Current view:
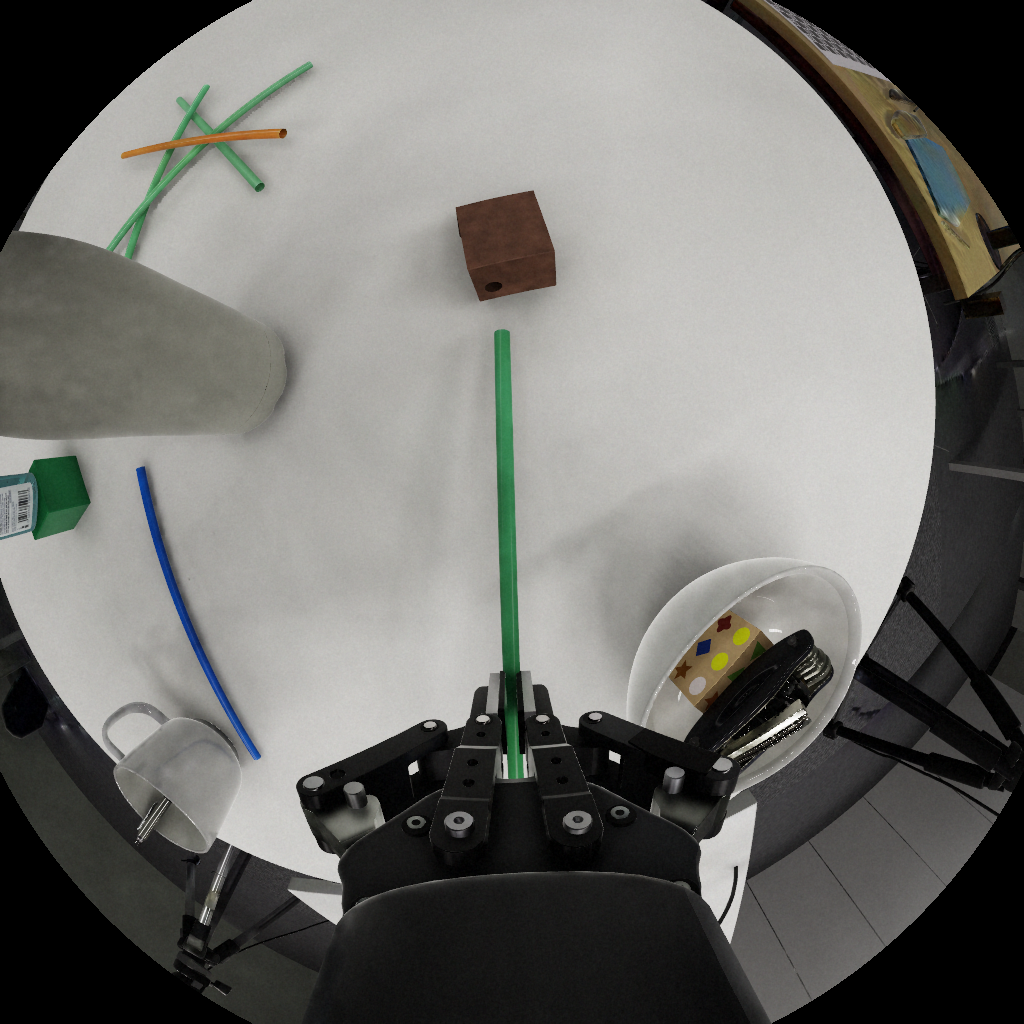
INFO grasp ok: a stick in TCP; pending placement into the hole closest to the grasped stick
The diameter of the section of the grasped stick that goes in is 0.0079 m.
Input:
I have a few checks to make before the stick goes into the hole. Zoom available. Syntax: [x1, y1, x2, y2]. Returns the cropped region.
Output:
[420, 250, 580, 410]
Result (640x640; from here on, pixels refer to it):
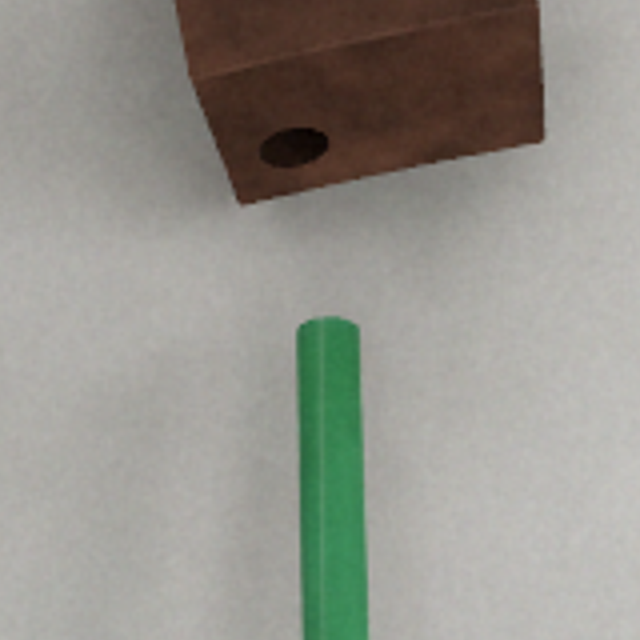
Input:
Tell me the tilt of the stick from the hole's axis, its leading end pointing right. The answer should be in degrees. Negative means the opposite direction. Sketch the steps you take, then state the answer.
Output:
Leading end at (328, 332)
30 mm back along its center line: (334, 557)
If it were straight, that would be at (374, 552)
The difference has a component of 40.2 px left
At about 8.69 px/mm, that's 40.2 / 8.69 = 4.6 mm
Its rear end leans asin(4.6 / 30) = 9° that way, so its leading end points right
Answer: +9
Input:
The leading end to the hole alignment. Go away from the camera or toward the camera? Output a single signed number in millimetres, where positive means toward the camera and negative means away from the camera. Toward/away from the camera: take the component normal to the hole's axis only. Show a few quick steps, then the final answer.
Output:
Leading end at (328, 332), hole at (294, 148)
Gap along the axis ≈ 24.1 mm
Pushed straight in, it lands at (294, 177)
Its miss has a component of 28.8 px away from the camera
Scale that way ≈ 4.41 px/mm
Offset = 28.8 / 4.41 = 6.5 mm
Answer: +6.5
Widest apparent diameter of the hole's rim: 71 px
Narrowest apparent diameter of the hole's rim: 39 px
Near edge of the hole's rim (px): (289, 128)
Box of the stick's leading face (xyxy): [295, 316, 360, 346]
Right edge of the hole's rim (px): (328, 141)
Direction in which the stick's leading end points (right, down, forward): [-0.03, -1.00, 0.05]
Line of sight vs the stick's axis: 61°
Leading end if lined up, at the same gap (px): (328, 305)
